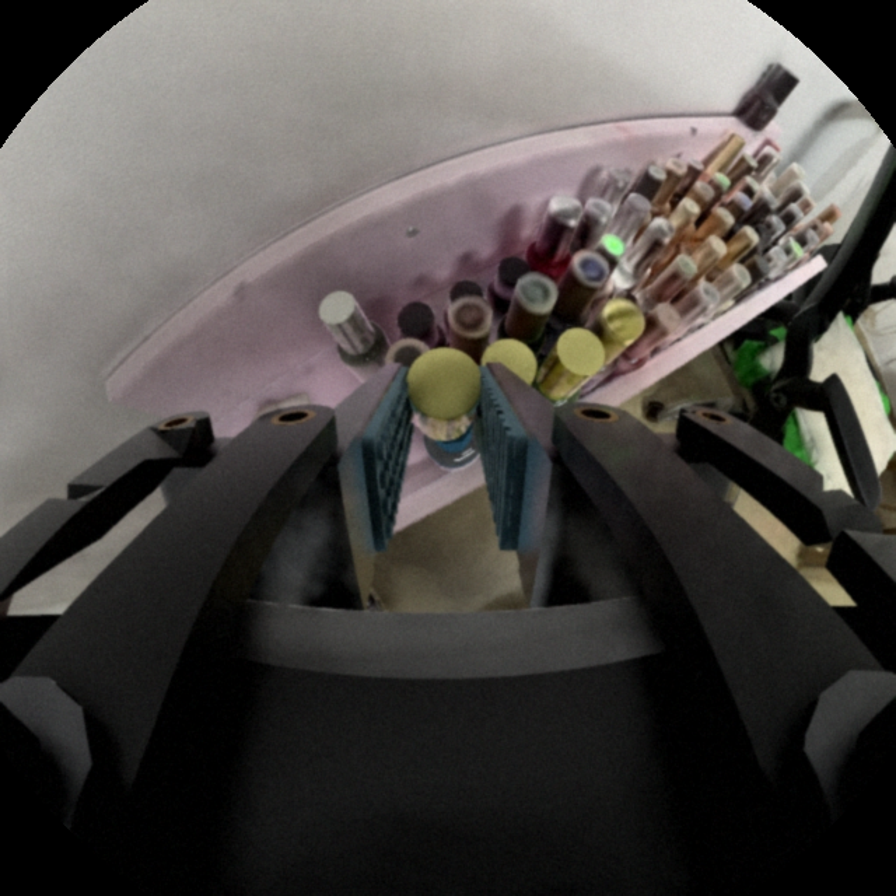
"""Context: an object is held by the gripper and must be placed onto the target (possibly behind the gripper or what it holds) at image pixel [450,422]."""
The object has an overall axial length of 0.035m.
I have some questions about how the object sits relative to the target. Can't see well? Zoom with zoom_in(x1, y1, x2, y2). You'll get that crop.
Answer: zoom_in(370, 340, 510, 480)
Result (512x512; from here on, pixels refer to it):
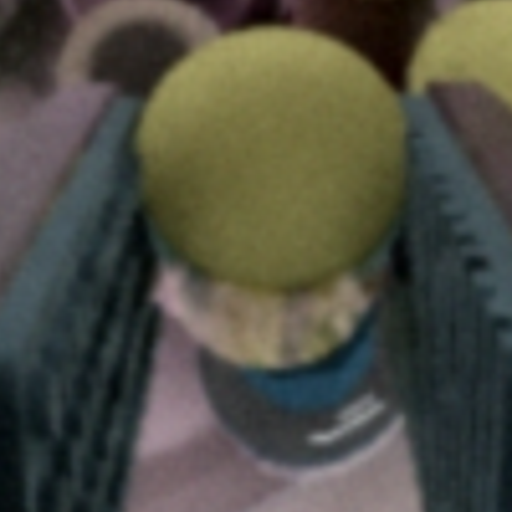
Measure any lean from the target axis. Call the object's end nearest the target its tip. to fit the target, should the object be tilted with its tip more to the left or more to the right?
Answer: right
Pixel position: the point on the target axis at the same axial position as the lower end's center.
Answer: (296,297)
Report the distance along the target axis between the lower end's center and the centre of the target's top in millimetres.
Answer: Can't tell exactly from nearly end-on: probably 0 to 11 mm. A side view would help.
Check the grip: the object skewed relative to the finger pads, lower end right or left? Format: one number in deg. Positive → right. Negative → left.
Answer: -1
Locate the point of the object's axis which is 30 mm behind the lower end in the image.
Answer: (273,173)
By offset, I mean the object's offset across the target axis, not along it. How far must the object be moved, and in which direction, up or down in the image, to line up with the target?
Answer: 3 mm down
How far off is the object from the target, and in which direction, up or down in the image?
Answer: 3 mm up
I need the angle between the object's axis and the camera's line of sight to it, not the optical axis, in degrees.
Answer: 13°
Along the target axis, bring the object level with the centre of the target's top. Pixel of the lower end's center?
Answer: (272,267)
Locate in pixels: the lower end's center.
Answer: (271,263)
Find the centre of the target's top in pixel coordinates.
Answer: (297,300)
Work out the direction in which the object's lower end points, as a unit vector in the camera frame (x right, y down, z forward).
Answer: [-0.02, 0.14, 0.99]
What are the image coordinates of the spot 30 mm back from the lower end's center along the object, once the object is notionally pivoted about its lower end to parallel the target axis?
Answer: (252,182)
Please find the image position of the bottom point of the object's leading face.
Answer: (271,369)
